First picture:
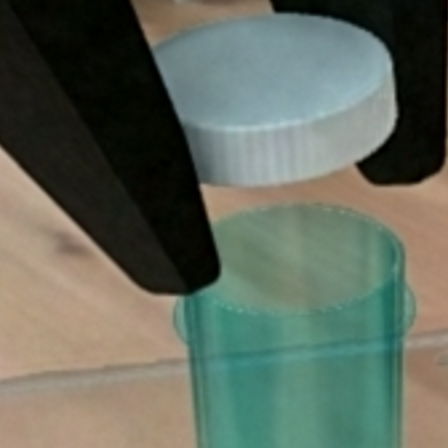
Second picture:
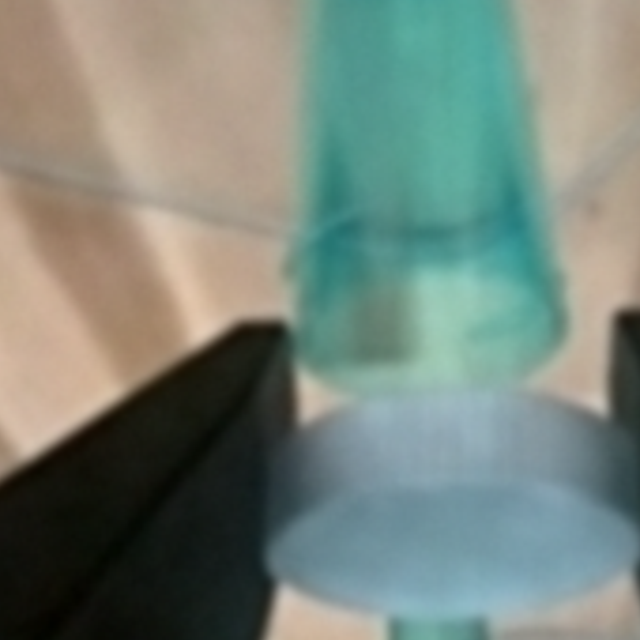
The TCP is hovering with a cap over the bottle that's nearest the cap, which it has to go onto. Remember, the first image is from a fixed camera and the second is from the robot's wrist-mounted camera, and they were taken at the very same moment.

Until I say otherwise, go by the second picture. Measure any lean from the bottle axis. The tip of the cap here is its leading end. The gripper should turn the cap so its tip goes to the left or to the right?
So the tip goes to the left.

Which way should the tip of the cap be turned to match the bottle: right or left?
Left

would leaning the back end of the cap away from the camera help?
yes

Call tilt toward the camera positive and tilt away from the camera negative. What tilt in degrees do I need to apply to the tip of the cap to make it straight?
+2°

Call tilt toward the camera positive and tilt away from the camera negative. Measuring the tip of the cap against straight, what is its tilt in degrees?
-2°

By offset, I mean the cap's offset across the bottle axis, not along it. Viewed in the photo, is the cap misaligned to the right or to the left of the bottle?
Right

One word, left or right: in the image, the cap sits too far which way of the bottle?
right

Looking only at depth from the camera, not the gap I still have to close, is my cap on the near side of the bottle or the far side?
It's on the near side.
